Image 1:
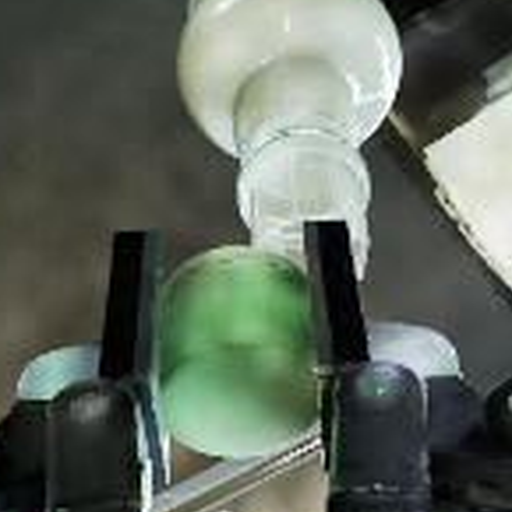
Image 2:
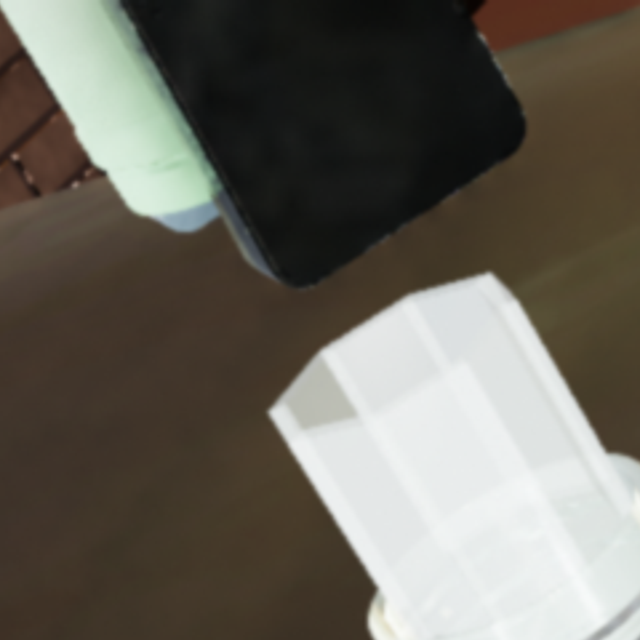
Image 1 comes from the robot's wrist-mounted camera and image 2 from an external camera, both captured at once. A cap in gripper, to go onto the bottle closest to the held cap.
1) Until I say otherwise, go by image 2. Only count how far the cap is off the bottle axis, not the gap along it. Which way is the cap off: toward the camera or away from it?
Away from the camera, 13 mm.
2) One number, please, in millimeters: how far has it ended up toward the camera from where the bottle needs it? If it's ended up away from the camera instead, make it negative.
-13 mm
